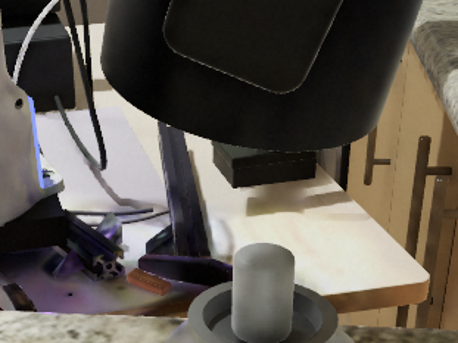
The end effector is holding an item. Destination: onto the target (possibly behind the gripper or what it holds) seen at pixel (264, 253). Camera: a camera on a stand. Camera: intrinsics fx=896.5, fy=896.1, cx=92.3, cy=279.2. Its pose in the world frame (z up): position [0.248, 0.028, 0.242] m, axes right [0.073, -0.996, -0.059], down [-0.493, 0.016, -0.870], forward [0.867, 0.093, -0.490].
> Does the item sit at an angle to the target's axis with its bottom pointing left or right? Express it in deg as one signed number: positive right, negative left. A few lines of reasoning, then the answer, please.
Bottom at (239, 79)
10 mm back along its center line: (253, 26)
If it were straight, that would be at (241, 23)
The difference has a component of 12.4 px right
At about 5.79 px/mm, that's 12.4 / 5.79 = 2.1 mm
Its upper end leans asin(2.1 / 10) = 12° that way, so its bottom points left
=> -12

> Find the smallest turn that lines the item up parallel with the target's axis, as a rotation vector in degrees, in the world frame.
[-12, 8, 0]

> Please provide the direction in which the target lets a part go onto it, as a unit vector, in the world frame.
[0.00, 0.00, -1.00]

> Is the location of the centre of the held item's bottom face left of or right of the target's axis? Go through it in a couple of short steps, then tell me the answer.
Bottom at (239, 79), target at (264, 253)
Gap along the axis ≈ 33.6 mm
Pushed straight on, it lands at (236, 243)
Its miss has a component of 28.2 px left
Scale that way ≈ 5.14 px/mm
Offset = 28.2 / 5.14 = 5.5 mm
=> left

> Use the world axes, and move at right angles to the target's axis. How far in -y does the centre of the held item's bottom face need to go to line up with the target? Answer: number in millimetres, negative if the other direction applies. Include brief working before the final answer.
Move right ≈ 5.5 mm, along [-0.09, -1.00, 0.00]
Move away from the camera ≈ -4.1 mm, along [1.00, -0.09, 0.00]
y: 5.5 × -1.0 + -4.1 × -0.09 = -5.1 mm
=> +5.1

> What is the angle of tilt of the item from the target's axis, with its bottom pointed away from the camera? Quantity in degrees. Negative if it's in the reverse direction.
+7

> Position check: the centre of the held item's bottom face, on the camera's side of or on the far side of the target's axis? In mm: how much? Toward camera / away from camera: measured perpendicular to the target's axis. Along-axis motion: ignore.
far side, 4.1 mm

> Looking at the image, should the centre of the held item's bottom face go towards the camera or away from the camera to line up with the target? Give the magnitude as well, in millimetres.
towards, 4.1 mm

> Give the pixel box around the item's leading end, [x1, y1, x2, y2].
[99, 20, 380, 152]

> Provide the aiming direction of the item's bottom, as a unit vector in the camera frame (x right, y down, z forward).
[-0.13, 0.78, 0.62]

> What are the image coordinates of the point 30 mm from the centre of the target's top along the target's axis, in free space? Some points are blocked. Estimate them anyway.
(270, 105)

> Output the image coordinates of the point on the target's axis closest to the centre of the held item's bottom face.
(270, 85)
